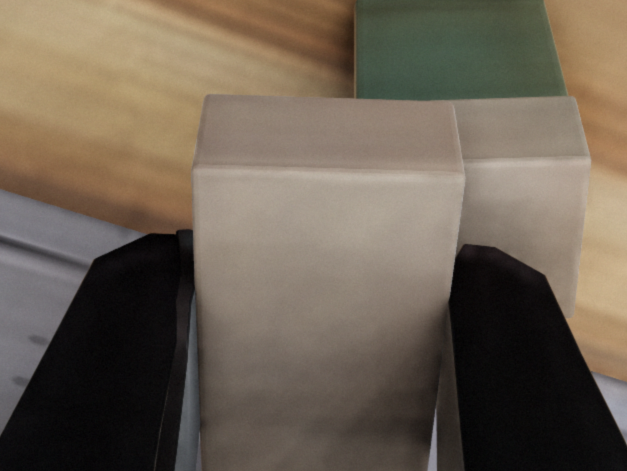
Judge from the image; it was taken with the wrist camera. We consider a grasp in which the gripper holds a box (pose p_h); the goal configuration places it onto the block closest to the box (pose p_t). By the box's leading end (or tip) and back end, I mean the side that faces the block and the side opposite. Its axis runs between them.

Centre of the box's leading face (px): (320, 292)
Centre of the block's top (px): (474, 247)
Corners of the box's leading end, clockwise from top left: (202, 90), (454, 99), (413, 450), (213, 446)
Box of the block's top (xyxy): [360, 158, 595, 326]
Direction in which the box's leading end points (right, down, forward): [-0.02, -0.56, 0.83]
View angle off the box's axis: 42°
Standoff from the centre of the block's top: 9.1 mm
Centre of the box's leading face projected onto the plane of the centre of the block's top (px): (322, 242)

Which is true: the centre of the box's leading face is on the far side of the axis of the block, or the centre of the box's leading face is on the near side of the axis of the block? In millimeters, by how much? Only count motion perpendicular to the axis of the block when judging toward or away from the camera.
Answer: 2.1 mm to the near side

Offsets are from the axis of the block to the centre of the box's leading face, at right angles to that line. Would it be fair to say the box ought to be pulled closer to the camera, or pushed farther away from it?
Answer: pushed

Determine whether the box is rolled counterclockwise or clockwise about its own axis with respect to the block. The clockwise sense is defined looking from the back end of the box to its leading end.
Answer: Clockwise

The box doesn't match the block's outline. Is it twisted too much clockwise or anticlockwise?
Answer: clockwise

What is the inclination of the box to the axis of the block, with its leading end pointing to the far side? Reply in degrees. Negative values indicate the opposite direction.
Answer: 4

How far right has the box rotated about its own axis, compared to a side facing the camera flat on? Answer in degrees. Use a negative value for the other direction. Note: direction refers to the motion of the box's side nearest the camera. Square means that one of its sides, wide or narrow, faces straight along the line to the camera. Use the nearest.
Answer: 1

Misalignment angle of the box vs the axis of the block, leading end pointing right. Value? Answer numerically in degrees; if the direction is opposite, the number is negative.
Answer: -1

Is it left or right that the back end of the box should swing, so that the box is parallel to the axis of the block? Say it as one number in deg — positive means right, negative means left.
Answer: -1
